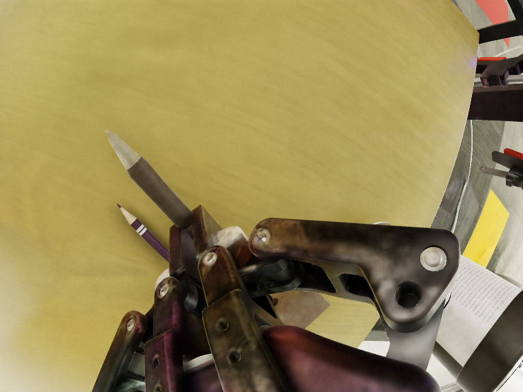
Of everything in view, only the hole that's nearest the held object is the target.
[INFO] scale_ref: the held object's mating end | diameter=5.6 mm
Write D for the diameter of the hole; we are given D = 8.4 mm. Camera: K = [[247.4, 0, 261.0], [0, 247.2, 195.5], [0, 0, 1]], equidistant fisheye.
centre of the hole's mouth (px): (273, 302)
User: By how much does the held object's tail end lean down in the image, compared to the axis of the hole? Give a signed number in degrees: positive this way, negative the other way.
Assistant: 0
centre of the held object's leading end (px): (269, 299)
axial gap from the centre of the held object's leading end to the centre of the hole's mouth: 6.0 mm
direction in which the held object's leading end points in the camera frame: [0.48, 0.69, 0.53]
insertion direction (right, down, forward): [0.62, 0.73, 0.29]
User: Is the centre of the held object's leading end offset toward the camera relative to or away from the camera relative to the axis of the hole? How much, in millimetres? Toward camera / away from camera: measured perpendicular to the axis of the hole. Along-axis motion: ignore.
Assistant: toward, 1.8 mm
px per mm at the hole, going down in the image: 1.4
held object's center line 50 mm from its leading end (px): (227, 261)
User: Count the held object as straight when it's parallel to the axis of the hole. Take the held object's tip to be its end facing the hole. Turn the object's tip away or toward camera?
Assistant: toward
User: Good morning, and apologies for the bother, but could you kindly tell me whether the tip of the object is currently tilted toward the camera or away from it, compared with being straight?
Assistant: Away
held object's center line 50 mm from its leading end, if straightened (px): (219, 253)
